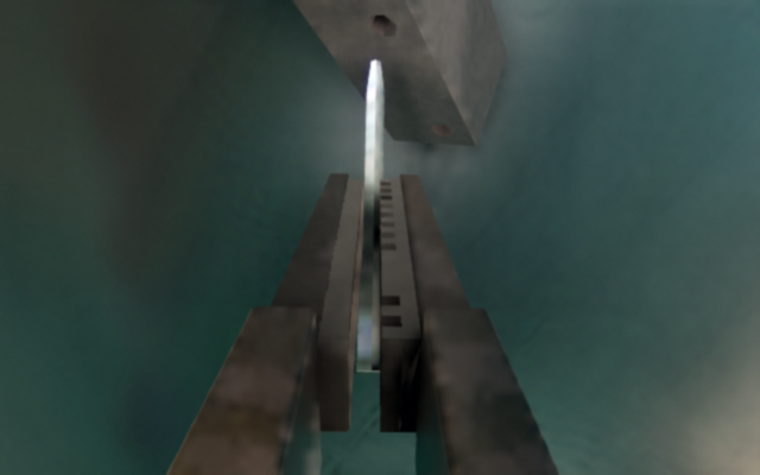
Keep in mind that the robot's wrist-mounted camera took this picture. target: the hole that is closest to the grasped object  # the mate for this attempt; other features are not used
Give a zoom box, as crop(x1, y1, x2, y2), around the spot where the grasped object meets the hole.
crop(260, 0, 460, 200)
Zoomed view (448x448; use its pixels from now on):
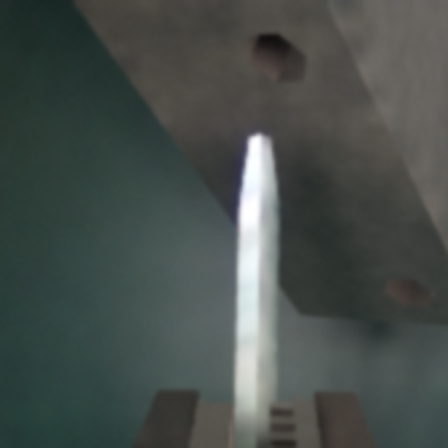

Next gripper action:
Swing the grasped object's rear end 17.8 degrees left and 6.3 degrees away from the camera, pivoting on its leading end. Shift the grasped object 1.6 mm left. Then guide it straight in.
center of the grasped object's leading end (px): [259, 141]
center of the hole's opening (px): [276, 58]
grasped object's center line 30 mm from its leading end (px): [255, 417]
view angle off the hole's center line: 53.2 degrees
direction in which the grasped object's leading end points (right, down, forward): [0.01, -0.95, 0.30]
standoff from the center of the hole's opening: 9.7 mm
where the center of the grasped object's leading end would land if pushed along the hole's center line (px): [291, 64]
